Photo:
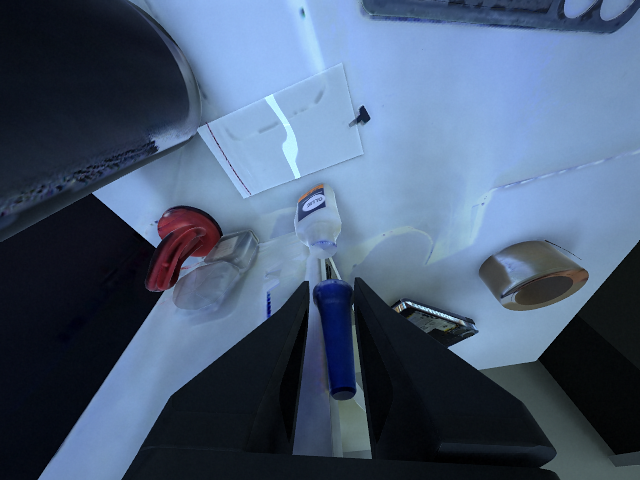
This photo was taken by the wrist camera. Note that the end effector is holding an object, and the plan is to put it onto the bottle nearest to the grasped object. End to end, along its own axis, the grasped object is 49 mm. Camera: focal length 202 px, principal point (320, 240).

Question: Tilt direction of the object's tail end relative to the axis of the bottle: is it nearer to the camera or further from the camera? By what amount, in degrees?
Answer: Nearer, 6 degrees
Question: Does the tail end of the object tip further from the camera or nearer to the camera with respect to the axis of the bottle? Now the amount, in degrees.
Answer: Nearer, 6 degrees
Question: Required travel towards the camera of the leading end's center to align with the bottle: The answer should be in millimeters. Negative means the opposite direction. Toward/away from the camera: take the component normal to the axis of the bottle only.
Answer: 7.4
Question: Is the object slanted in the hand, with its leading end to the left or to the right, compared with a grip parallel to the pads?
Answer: Left
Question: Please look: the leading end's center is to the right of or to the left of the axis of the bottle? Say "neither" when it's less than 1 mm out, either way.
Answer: Right
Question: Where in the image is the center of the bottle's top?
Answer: (323, 249)
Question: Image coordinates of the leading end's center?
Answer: (332, 292)
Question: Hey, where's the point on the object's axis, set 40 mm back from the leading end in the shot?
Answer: (341, 370)
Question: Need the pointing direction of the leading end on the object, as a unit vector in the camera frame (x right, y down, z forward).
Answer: [-0.03, -0.55, 0.84]
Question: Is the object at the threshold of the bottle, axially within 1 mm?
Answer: No
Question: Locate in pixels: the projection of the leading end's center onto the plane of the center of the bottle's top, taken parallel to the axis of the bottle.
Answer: (329, 257)
